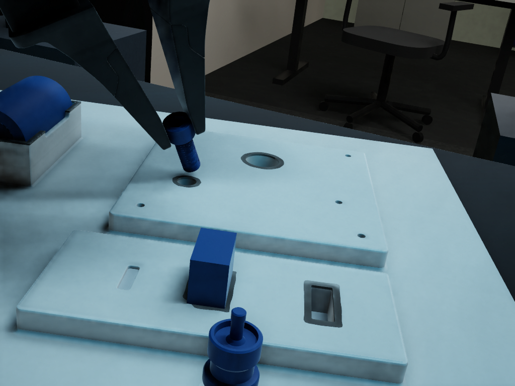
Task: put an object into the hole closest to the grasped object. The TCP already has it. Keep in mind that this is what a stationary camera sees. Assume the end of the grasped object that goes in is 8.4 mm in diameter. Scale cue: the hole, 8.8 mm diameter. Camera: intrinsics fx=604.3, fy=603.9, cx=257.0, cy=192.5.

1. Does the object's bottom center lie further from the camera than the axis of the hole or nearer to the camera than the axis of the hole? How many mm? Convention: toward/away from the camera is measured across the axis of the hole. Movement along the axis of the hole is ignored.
8.1 mm further
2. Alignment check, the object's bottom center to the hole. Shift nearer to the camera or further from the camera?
Nearer
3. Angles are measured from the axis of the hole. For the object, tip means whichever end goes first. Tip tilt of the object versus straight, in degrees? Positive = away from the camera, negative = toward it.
+25°
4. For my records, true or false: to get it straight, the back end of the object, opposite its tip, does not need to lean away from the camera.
False
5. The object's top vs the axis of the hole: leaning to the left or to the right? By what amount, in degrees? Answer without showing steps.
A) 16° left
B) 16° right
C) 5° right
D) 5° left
A
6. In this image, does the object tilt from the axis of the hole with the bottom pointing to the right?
Yes
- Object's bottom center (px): (192, 166)
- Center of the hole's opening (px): (186, 181)
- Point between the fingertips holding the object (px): (184, 136)
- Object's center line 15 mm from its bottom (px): (184, 143)
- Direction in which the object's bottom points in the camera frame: [0.14, 0.63, 0.77]
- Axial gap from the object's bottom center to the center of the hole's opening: 4.0 mm
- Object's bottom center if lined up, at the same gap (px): (187, 173)
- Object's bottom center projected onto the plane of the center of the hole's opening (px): (191, 174)
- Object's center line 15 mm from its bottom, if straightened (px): (194, 135)
